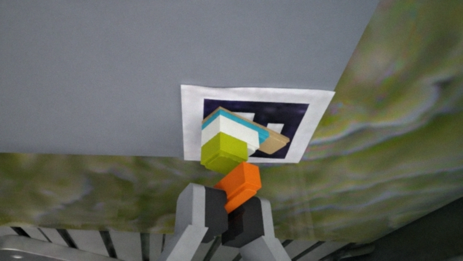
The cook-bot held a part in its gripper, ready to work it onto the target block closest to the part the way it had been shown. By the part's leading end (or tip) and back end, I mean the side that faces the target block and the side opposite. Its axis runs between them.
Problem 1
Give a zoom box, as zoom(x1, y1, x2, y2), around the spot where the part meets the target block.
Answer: zoom(160, 130, 270, 240)
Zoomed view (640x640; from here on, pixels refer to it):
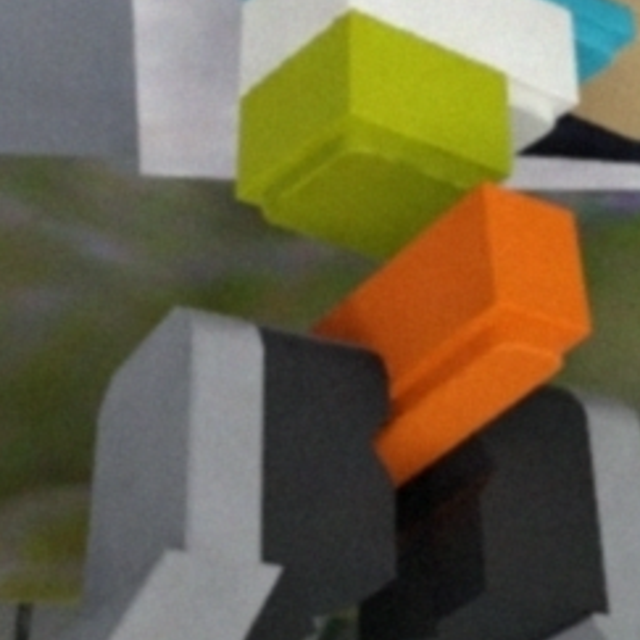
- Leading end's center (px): (397, 304)
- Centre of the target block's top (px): (373, 208)
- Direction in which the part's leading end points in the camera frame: [-0.07, -0.75, 0.65]
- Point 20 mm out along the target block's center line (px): (375, 453)
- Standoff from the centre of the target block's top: 10.0 mm
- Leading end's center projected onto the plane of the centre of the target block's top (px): (395, 186)
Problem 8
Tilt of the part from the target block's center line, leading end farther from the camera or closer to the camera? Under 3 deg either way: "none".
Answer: Farther
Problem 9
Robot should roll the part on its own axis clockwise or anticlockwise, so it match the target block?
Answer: clockwise
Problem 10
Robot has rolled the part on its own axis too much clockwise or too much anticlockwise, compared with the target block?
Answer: anticlockwise
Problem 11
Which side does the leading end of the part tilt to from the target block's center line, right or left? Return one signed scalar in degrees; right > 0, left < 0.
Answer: -3.0
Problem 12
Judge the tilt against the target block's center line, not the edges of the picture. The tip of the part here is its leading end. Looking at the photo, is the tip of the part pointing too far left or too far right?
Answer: It's pointing too far left.
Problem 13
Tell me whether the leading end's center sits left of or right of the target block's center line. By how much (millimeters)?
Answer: Right, 1.7 mm
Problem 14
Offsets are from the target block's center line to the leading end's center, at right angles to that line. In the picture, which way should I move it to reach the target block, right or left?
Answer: left
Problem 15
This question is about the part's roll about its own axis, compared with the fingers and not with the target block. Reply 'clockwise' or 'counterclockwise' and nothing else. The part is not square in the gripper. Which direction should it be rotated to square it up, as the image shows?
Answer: counterclockwise
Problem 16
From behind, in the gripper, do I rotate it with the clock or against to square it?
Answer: against
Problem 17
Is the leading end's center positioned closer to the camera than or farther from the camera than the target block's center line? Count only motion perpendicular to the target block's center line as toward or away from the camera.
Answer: Closer
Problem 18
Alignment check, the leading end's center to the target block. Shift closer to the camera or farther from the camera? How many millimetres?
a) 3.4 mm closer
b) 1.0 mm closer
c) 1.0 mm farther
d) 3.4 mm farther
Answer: d
